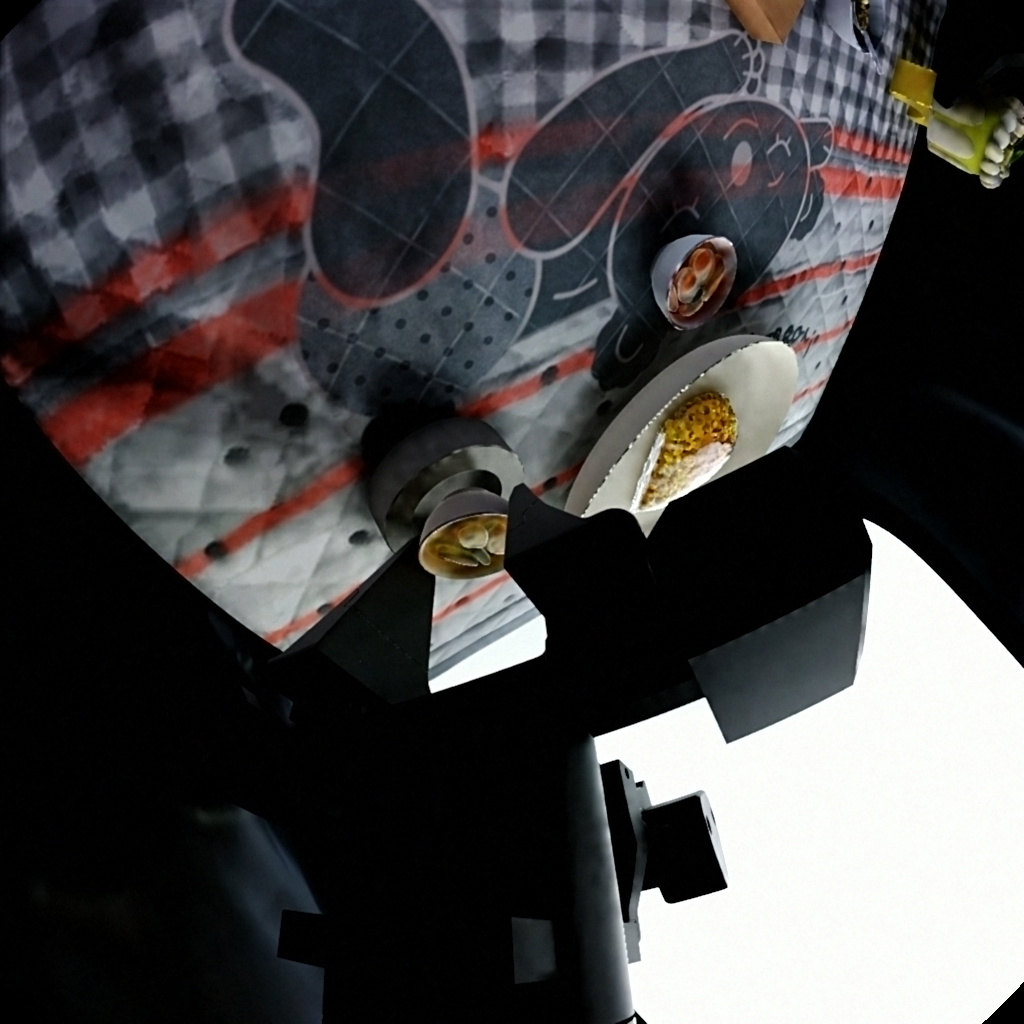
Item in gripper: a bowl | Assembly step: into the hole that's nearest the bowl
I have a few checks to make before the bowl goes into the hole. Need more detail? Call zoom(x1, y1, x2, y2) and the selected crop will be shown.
zoom(350, 380, 550, 580)
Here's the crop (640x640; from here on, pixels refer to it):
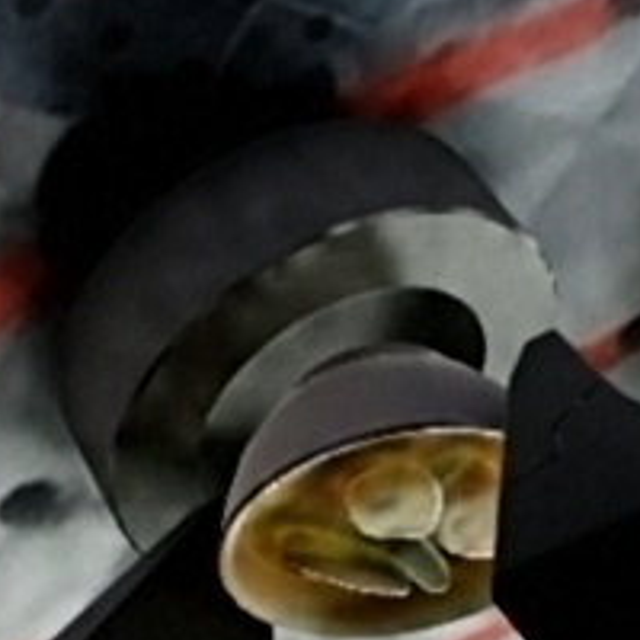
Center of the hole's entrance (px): (345, 412)
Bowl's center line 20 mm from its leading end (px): (405, 541)
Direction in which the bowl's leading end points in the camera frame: [-0.22, -0.79, 0.58]
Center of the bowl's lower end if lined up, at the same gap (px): (363, 438)
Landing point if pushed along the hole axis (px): (356, 375)
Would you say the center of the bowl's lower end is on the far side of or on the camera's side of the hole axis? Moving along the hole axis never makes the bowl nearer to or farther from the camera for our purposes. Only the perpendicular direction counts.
Camera's side
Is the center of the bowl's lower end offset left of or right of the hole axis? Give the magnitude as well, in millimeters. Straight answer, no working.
Right, 3.7 mm
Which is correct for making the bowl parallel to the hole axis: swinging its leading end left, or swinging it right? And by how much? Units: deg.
Left, 18°
